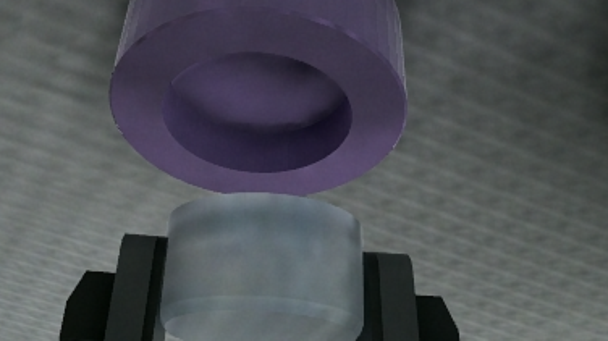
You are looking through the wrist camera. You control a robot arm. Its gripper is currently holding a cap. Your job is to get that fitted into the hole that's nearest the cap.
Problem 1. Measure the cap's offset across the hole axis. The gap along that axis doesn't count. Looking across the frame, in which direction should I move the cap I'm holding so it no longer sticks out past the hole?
To the left.
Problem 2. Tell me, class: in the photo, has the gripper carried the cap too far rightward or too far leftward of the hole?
It has carried it too far rightward.
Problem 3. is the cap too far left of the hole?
no
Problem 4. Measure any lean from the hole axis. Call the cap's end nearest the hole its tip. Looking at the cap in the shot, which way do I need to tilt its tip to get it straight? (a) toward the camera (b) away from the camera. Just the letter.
b
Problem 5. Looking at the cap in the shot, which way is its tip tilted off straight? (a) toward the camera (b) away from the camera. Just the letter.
a
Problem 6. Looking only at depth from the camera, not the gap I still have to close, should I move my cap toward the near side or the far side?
Toward the far side.
